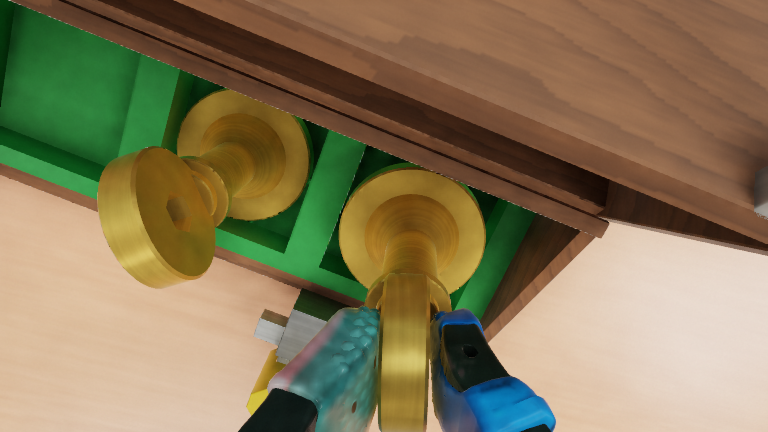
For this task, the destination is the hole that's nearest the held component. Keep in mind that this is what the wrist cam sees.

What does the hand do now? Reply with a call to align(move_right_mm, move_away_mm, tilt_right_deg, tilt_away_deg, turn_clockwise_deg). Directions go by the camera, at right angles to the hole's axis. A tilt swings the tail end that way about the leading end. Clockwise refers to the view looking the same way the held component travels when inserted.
align(0.1, 1.8, 0, -1, 0)
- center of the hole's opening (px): [412, 231]
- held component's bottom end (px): [412, 230]
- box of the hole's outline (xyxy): [317, 134, 514, 318]
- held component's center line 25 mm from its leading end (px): [409, 269]
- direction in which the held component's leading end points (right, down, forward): [0.07, -0.34, 0.94]
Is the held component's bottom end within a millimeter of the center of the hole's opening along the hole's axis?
no
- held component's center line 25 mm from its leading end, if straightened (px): [410, 268]
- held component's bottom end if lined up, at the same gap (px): [412, 237]
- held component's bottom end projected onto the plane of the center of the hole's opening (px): [412, 225]
